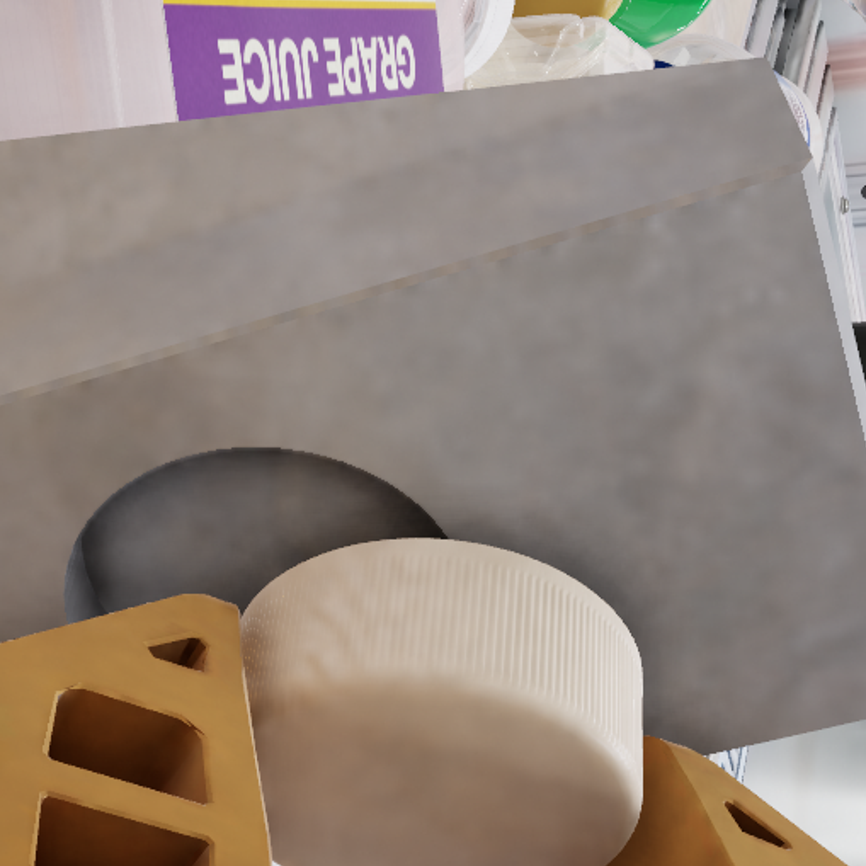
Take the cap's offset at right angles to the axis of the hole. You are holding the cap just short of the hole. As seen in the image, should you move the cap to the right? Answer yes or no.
No

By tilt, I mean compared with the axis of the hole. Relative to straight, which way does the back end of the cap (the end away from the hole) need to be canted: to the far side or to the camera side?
Camera side

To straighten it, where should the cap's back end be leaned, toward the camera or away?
It should be leaned toward the camera.

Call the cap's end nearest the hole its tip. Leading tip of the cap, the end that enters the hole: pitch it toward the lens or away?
Away

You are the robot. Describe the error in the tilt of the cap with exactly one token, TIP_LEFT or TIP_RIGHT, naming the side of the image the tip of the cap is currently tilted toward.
TIP_RIGHT

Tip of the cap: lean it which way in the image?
Left

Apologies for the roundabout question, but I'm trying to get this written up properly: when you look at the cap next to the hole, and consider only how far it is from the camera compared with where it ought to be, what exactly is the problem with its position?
It's too far from the camera

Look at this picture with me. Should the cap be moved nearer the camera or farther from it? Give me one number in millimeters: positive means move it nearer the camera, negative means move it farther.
+1.5 mm
